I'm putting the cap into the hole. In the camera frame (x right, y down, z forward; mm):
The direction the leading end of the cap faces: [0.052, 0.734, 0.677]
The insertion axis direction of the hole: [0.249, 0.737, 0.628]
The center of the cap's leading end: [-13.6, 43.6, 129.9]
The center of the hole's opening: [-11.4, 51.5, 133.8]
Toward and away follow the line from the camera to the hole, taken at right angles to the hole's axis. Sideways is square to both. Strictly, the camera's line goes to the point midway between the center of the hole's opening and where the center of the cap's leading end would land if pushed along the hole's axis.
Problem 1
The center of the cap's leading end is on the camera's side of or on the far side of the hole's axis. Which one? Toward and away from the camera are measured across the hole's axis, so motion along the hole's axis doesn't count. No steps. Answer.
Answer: Far side
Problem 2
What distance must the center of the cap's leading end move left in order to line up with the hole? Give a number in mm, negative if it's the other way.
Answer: 1.1
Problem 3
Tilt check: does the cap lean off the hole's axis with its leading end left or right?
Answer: Left
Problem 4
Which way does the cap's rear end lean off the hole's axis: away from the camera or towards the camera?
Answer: Towards
